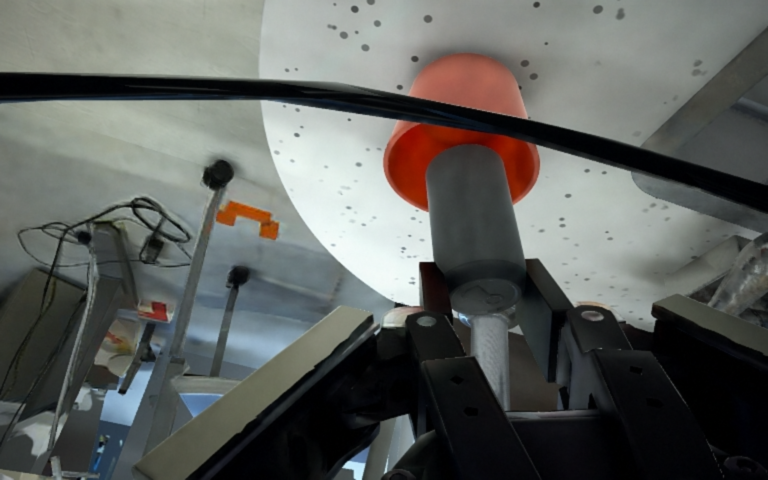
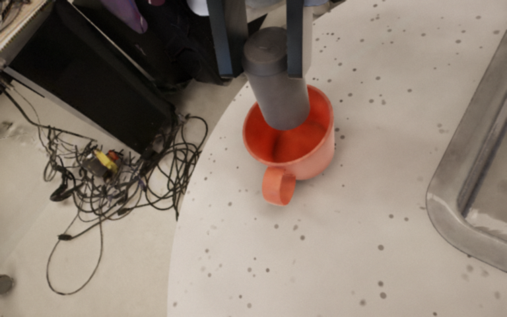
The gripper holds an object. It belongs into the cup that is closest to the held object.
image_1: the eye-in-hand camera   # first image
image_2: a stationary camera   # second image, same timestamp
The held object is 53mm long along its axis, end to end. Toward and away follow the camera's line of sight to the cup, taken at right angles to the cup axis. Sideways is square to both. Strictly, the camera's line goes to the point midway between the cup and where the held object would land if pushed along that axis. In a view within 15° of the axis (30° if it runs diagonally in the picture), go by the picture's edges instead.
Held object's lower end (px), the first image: [463, 169]
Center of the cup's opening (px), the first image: [459, 171]
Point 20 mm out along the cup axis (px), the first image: [456, 214]
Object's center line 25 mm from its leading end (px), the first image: [472, 223]
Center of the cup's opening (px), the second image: [284, 121]
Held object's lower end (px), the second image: [286, 111]
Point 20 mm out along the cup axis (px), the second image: [273, 103]
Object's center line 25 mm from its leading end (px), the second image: [279, 85]
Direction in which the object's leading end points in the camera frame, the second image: [0.26, 0.42, 0.87]
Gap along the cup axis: 3 mm
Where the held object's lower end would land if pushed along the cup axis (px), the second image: [288, 114]
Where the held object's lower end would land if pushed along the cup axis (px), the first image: [464, 162]
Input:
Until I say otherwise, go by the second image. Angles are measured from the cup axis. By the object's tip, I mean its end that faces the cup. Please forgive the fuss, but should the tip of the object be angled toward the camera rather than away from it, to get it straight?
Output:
Yes
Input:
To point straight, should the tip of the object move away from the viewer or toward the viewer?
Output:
toward
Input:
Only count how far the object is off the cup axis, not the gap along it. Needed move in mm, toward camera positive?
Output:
3 mm
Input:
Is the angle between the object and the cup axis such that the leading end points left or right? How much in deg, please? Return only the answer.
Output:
8° left
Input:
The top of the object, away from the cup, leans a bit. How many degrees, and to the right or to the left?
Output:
8° to the right
